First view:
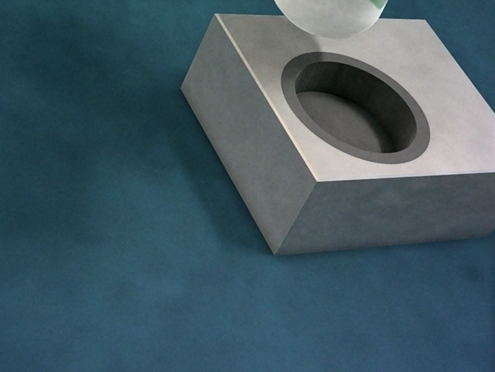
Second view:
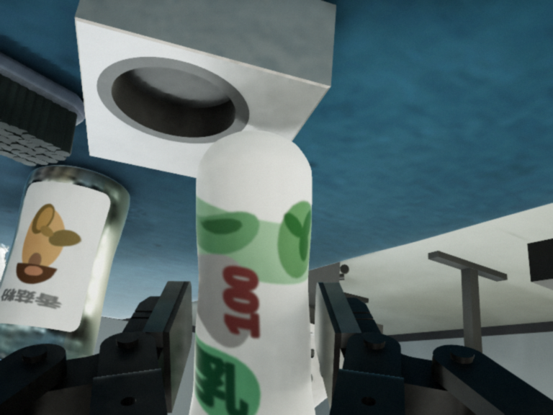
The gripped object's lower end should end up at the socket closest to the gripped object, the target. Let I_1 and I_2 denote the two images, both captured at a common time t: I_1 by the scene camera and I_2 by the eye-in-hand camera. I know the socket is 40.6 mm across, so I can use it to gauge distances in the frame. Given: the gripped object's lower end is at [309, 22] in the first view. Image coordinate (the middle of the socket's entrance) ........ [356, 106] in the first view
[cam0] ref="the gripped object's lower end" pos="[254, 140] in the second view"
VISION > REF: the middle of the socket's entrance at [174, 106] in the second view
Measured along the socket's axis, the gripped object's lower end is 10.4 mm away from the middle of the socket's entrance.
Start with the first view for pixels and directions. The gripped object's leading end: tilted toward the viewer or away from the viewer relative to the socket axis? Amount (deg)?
toward, 11°
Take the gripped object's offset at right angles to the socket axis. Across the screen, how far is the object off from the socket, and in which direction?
25 mm to the left
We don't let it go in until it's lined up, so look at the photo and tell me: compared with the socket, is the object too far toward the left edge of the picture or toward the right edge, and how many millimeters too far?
Toward the left edge, 25 mm
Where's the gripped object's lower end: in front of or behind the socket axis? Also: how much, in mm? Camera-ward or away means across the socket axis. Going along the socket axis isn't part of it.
behind, 13 mm
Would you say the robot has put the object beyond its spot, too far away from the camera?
Yes
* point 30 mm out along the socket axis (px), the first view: [399, 30]
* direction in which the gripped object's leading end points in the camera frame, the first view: [-0.41, 0.79, 0.46]
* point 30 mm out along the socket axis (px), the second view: [158, 188]
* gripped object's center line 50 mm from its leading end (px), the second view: [253, 299]
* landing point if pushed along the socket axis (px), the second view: [258, 112]
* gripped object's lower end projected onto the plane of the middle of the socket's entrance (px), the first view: [296, 48]
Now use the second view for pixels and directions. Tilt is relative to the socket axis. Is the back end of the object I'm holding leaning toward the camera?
No.
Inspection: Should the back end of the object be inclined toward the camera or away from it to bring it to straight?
The back end should be inclined 8° toward the camera.
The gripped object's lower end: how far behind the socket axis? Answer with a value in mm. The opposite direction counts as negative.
-6
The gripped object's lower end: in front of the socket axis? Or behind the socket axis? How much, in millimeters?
in front, 6 mm
